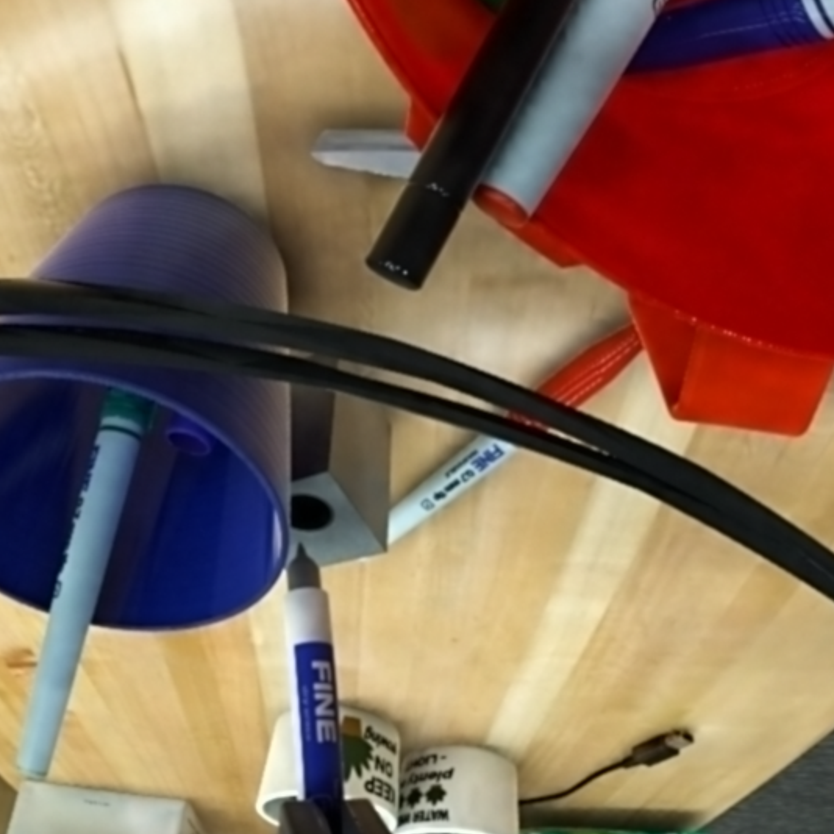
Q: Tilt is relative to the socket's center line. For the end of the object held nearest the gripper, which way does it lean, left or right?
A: right
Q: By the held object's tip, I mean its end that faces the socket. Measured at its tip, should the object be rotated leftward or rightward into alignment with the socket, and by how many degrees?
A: Rightward, 11.9°
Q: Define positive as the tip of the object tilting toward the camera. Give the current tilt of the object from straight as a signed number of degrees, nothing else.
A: 11.0
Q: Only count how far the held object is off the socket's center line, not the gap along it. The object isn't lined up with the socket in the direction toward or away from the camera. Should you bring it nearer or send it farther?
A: Farther
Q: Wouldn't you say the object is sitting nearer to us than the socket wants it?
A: Yes
